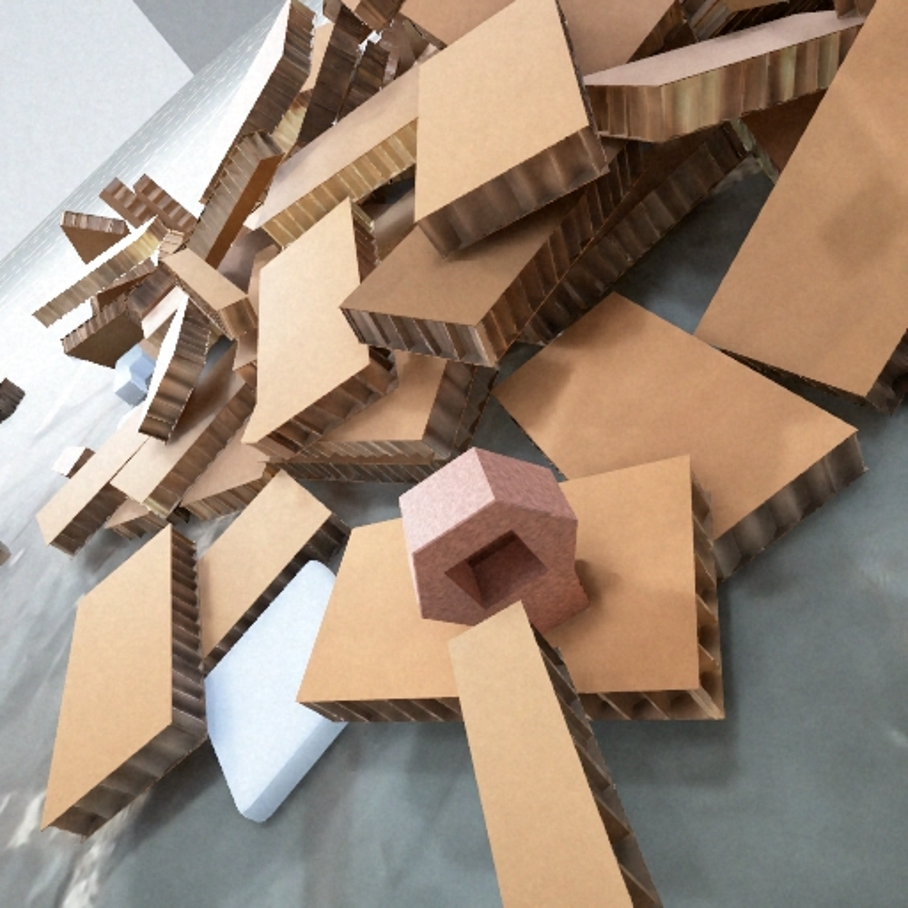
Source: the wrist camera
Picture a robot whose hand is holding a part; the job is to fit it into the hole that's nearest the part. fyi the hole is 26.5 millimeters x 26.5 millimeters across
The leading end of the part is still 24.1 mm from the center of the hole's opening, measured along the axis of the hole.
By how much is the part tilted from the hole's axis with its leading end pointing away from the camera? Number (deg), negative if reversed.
6
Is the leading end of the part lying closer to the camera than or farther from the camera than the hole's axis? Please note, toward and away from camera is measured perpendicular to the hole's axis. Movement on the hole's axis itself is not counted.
farther
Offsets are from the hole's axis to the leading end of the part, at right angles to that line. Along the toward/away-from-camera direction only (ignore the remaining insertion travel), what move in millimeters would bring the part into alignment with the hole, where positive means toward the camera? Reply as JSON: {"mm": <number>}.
{"mm": 5}
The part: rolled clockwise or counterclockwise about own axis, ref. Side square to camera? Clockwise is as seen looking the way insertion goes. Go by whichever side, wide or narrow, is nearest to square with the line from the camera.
counterclockwise
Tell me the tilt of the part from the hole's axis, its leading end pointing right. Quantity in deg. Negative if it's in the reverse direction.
1
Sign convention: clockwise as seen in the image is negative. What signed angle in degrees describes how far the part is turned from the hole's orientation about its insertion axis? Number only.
-3
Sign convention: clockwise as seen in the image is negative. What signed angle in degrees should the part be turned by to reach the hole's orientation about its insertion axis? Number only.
3
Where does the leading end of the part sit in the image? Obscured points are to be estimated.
[504, 644]
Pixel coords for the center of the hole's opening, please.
[497, 571]
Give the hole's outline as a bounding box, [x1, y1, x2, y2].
[443, 529, 549, 610]
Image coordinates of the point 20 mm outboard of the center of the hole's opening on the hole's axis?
[515, 618]
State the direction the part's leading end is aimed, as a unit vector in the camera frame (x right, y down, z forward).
[-0.17, -0.50, 0.85]
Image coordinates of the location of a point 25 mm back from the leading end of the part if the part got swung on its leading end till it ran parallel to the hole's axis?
[528, 717]
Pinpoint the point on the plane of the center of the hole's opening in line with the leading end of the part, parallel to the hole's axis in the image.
[484, 586]
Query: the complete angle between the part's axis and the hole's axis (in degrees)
7
